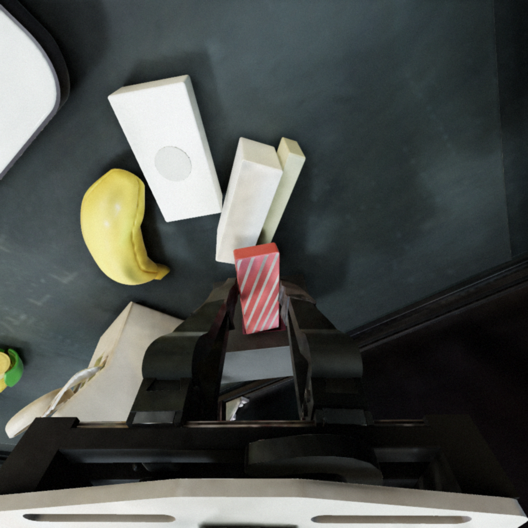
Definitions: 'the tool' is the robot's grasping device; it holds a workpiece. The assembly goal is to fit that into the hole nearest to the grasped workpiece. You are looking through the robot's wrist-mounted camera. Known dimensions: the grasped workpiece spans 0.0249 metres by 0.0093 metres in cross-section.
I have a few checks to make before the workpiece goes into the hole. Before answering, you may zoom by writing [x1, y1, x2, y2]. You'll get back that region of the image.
[180, 240, 330, 390]
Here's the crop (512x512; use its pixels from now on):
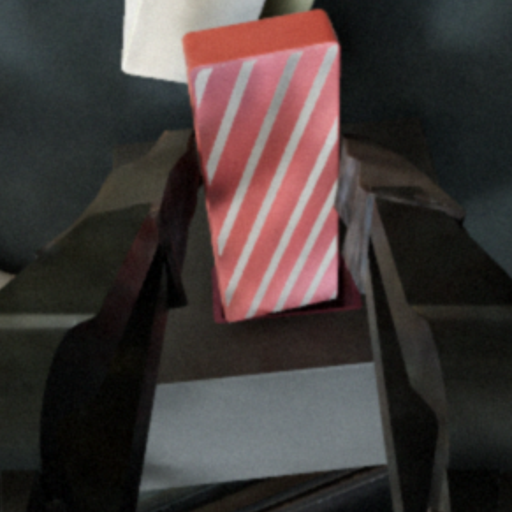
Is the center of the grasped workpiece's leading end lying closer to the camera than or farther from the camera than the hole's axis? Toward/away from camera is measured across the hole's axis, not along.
closer
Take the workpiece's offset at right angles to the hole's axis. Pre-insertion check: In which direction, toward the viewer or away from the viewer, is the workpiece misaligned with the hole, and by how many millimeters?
Toward the viewer, 3.1 mm
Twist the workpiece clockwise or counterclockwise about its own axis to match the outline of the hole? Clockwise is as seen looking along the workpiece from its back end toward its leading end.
clockwise
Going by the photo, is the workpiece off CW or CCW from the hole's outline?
It's off 8° CCW.
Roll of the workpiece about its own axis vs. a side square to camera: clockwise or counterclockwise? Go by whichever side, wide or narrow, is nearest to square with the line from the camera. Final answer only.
counterclockwise
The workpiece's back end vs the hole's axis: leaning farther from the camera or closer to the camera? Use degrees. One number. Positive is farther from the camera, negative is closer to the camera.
-1
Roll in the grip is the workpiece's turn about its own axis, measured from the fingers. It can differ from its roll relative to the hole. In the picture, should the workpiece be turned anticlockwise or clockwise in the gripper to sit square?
clockwise
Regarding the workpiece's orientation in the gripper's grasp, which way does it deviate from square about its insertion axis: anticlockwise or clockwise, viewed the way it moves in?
Anticlockwise
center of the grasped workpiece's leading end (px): [278, 293]
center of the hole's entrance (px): [285, 286]
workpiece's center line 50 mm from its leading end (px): [267, 140]
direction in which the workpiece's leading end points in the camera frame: [0.03, 0.72, 0.70]
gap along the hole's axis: 2.1 mm
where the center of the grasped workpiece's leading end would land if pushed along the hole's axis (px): [278, 299]
